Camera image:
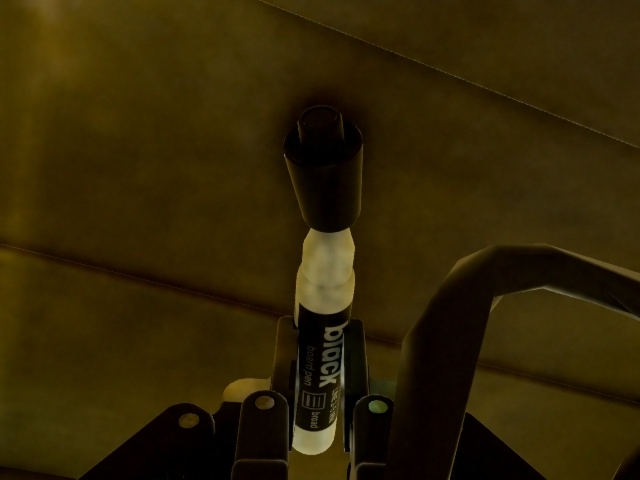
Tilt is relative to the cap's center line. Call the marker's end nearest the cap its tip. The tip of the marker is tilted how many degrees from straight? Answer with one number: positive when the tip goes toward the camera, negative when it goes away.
-4.4°
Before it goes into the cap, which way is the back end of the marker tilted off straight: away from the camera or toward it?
The back end is tilted 4.4° toward the camera.
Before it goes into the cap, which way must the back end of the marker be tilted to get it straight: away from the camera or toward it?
The back end must be tilted 4.4° away from the camera.
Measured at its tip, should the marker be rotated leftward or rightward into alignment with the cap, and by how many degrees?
Leftward, 9.9°
